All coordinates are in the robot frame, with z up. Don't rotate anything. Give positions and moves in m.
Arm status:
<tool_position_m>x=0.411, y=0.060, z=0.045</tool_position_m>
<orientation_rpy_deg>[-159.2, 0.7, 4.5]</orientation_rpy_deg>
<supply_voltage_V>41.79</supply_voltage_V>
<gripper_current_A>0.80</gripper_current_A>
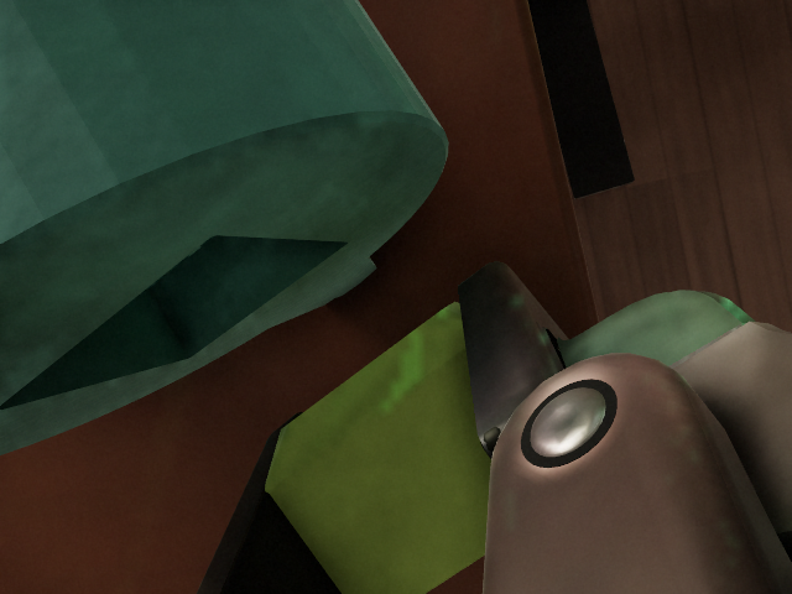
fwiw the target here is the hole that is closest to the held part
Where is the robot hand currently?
x=0.411, y=0.060, z=0.045
